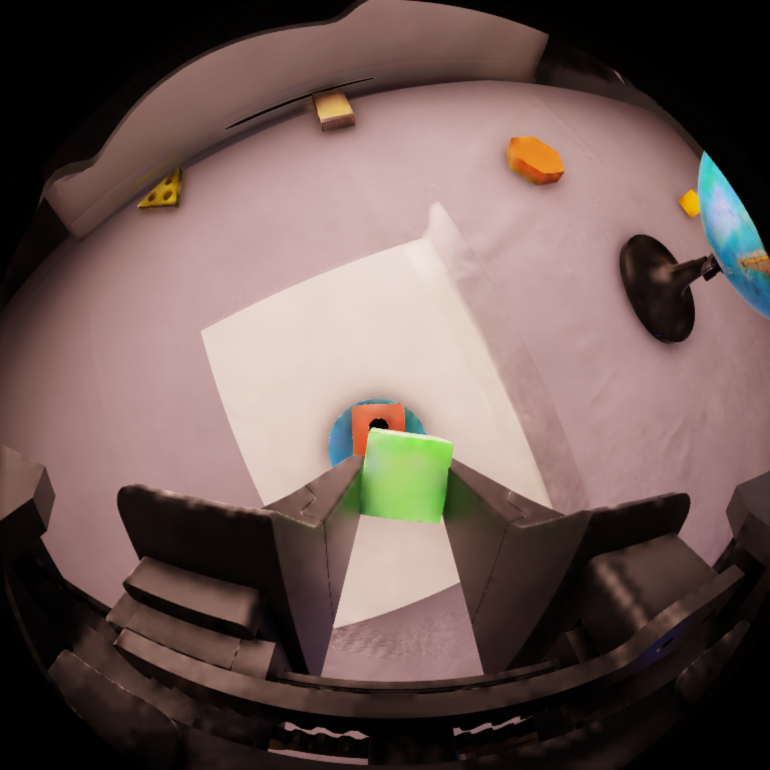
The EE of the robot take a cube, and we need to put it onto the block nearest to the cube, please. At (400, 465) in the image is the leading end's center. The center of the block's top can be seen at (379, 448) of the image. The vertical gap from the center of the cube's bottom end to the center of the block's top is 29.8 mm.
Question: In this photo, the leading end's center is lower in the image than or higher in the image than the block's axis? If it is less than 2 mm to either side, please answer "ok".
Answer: Lower
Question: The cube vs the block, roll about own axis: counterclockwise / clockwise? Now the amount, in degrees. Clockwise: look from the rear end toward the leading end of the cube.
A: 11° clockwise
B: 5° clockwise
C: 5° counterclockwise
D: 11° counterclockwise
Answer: A
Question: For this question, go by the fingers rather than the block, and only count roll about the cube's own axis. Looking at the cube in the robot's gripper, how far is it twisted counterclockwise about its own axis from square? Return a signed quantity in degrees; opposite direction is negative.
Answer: -6
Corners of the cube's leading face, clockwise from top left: (371, 427), (439, 436), (428, 502), (361, 493)
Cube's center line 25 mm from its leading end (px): (405, 478)
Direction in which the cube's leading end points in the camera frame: [-0.01, 0.09, 1.00]
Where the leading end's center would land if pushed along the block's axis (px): (396, 457)
